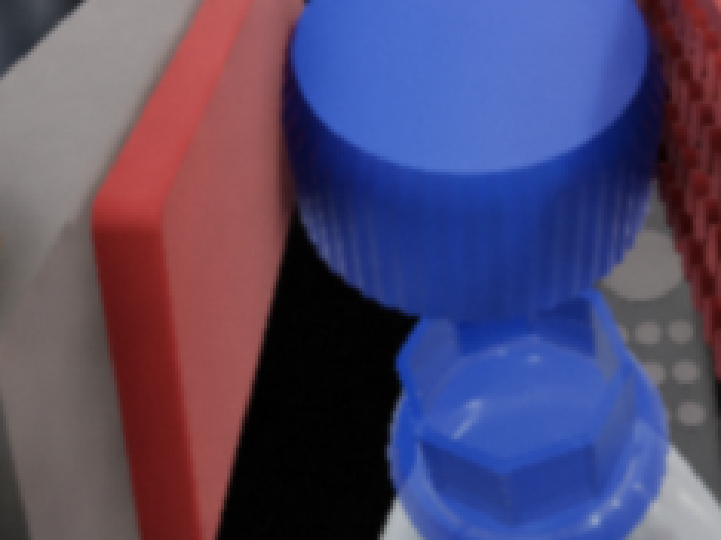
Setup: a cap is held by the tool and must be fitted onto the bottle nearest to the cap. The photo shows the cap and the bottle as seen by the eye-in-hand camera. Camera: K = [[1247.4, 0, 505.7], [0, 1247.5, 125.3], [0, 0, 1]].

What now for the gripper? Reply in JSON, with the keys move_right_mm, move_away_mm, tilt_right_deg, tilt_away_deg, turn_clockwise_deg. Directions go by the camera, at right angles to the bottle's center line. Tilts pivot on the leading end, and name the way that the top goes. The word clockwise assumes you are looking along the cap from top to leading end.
{"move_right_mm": 0.1, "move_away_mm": 0.2, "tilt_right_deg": -6, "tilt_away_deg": 0, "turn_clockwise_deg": 0}
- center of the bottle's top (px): (512, 362)
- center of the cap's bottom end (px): (475, 174)
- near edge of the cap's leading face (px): (503, 321)
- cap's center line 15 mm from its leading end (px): (470, 47)
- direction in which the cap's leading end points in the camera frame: [0.00, 0.68, 0.74]
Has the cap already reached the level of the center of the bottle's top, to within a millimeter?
no
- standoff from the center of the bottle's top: 31 mm
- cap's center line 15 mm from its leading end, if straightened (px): (450, 50)
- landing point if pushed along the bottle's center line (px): (511, 363)
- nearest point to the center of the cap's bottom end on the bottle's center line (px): (475, 172)
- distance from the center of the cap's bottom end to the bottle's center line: 0 mm
